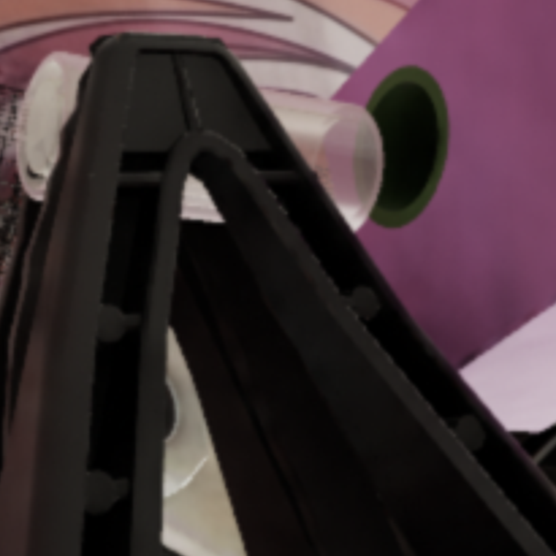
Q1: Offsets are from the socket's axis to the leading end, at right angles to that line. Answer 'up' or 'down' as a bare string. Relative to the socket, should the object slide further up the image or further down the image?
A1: up

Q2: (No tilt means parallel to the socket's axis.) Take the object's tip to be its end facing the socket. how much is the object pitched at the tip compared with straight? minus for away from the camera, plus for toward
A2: -2°

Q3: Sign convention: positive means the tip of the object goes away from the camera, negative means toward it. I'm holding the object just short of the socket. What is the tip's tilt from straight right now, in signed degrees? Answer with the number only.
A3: 2

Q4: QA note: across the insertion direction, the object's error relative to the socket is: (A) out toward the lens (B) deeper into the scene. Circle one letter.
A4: A

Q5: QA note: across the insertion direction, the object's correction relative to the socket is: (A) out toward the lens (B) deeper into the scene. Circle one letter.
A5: B

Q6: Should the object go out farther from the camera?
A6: Yes
